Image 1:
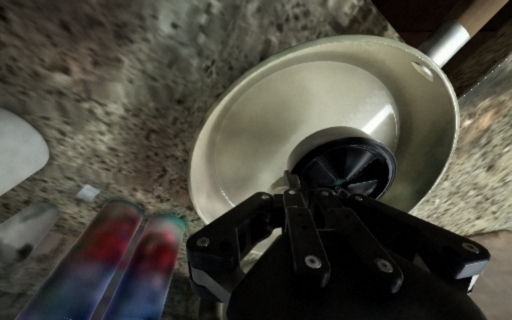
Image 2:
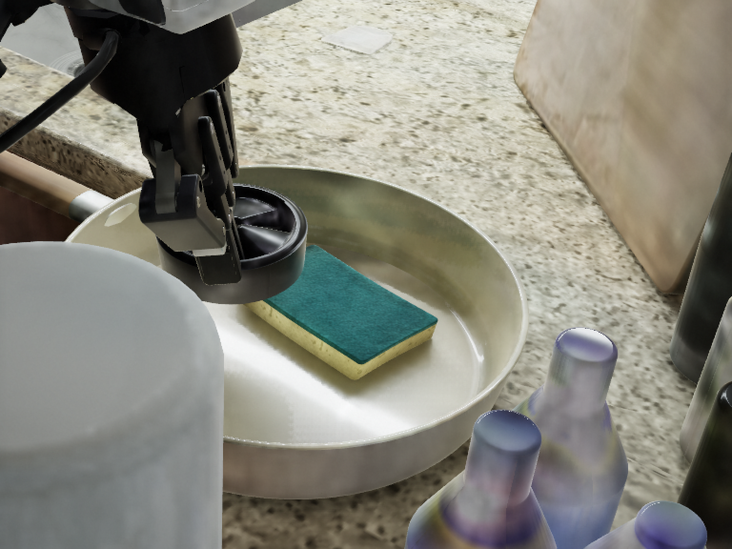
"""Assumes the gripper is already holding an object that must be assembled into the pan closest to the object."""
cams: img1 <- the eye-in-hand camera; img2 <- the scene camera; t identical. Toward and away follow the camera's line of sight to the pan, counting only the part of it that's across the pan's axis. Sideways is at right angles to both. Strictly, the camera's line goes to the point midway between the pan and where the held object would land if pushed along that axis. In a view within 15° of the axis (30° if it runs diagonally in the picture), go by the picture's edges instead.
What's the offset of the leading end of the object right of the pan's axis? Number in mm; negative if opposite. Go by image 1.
21.1
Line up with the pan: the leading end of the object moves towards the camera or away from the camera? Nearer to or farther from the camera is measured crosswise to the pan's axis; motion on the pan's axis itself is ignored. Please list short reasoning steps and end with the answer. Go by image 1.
Image 1: leading end at (330, 166), pan at (319, 187)
Image 2: leading end at (232, 259), pan at (292, 281)
Let g be the gap along the axis, d the offset away from image 1's camera, and s the offset to the right in image 1
s ≈ 21.1 mm
In image 1 it looks -13.4 mm out along the axis: 0.73 g + 0.69 d - 0.04 s = -13.4
In image 2 it looks -36.4 mm across the axis (right is positive): 0.85 d - 0.52 s = -36.4
Solving: g = 11.1 mm, d = -29.9 mm
So: away
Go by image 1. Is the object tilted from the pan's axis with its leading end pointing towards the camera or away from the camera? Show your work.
Leading end at (330, 166)
20 mm back along its center line: (339, 179)
If it were straight, that would be at (339, 179)
The difference has a component of 0.6 px towards the camera
At about 0.8 px/mm, that's 0.6 / 0.8 = 0.7 mm
Its tail end leans asin(0.7 / 20) = 2° that way, so its leading end points away from the camera
So: away
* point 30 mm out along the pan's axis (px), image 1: (329, 207)
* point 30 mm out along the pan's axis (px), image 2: (295, 239)
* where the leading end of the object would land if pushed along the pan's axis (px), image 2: (232, 274)
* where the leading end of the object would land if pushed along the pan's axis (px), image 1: (326, 160)
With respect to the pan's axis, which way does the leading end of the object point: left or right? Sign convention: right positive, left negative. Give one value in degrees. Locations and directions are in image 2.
2
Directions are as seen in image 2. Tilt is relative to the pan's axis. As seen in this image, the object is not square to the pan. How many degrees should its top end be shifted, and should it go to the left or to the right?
2 degrees, to the right
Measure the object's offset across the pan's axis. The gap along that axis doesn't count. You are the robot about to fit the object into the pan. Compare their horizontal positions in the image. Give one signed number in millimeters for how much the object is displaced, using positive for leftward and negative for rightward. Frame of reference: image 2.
+36.3 mm
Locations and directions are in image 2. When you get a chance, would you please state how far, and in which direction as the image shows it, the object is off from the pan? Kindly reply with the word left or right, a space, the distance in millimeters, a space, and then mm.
left 36.3 mm
